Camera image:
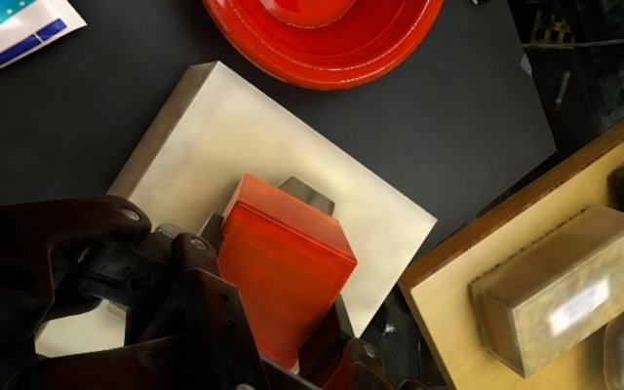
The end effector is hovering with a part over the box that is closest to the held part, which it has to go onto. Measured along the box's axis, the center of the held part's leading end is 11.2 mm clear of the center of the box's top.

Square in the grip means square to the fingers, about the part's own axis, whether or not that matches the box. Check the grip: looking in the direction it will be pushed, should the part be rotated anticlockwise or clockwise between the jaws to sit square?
It should be rotated clockwise between the jaws.

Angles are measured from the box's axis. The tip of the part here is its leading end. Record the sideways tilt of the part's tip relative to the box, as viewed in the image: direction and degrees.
Right, 15.0°

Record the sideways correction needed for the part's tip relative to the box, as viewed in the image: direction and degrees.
Left, 15.0°

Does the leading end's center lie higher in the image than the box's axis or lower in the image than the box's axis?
higher

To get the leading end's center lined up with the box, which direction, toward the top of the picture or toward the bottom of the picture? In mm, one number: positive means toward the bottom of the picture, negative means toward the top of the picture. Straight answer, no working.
+21

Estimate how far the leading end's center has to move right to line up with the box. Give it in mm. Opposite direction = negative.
-1

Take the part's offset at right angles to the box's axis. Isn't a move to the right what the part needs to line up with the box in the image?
No

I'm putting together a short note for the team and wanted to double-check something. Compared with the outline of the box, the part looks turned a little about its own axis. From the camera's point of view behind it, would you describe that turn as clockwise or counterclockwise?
Counterclockwise

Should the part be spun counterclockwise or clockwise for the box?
Clockwise

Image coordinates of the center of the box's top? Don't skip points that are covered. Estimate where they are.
(261, 277)

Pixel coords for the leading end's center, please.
(267, 243)

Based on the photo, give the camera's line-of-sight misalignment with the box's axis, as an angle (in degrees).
28.6

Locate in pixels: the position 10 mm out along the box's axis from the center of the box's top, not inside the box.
(266, 286)

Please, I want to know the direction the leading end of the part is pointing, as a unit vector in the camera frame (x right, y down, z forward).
[-0.08, -0.25, 0.97]

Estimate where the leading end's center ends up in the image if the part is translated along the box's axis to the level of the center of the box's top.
(261, 234)
